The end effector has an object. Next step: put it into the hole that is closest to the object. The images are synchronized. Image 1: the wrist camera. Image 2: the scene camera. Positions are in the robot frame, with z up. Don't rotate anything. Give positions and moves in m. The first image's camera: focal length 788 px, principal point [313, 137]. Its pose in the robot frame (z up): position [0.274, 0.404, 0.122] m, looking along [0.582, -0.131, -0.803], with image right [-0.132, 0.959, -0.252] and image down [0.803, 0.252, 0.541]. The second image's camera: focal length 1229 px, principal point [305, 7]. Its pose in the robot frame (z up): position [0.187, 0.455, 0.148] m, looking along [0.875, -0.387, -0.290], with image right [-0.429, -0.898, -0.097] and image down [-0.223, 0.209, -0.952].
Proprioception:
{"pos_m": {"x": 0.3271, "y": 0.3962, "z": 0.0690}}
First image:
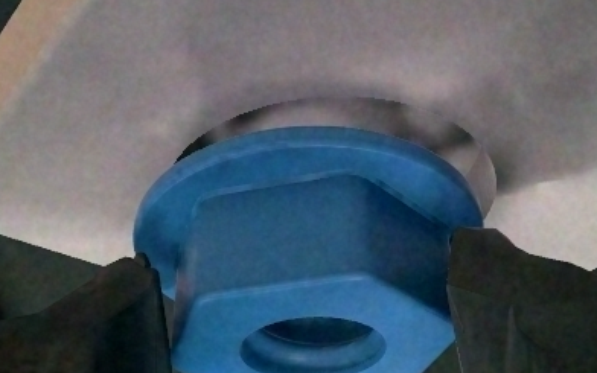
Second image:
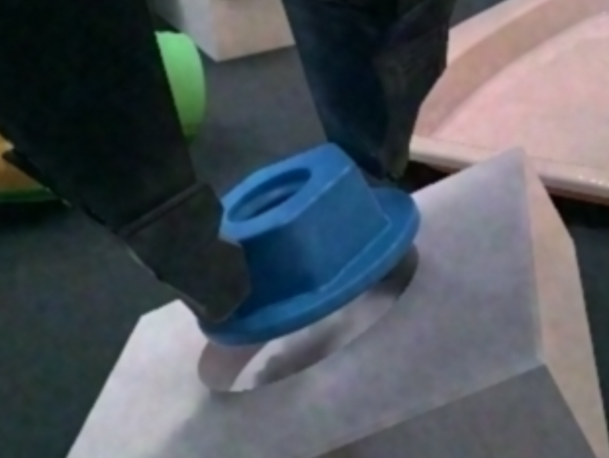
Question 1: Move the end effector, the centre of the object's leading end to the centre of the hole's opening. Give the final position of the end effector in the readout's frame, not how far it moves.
{"x": 0.3282, "y": 0.3970, "z": 0.0627}

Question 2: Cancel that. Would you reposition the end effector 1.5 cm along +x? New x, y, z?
{"x": 0.3421, "y": 0.3962, "z": 0.0690}
